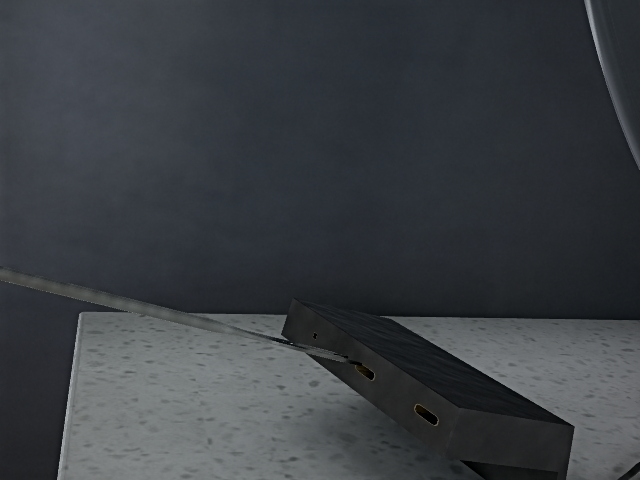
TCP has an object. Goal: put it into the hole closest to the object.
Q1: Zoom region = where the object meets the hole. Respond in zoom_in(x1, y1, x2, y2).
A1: zoom_in(270, 300, 410, 440)
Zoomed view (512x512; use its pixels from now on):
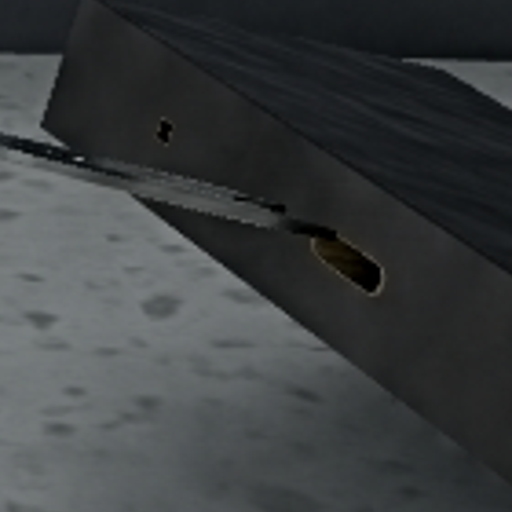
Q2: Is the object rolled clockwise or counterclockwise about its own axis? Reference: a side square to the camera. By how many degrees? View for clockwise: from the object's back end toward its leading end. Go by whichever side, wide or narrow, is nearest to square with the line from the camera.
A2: Clockwise, 7°
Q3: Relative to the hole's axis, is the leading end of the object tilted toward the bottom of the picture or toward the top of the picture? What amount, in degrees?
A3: Down, 3°
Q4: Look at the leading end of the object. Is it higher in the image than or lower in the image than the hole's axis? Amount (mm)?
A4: Higher, 1.9 mm
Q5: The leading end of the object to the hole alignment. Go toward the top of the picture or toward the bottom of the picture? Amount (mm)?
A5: Down, 1.9 mm
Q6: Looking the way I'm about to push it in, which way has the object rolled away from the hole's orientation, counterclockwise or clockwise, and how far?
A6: Counterclockwise, 6°.
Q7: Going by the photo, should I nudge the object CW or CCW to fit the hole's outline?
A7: Nudge it 6° CW.
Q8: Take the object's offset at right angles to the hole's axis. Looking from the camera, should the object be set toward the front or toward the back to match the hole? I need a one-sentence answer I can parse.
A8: It should be set toward the front.
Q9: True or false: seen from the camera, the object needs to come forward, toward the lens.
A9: True
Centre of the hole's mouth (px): (347,260)
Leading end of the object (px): (307,222)
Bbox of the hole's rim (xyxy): [315, 230, 380, 291]
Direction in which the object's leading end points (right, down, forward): [0.80, 0.27, 0.54]
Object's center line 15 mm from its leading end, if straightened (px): (112,186)
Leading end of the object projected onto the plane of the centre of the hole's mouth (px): (334,227)
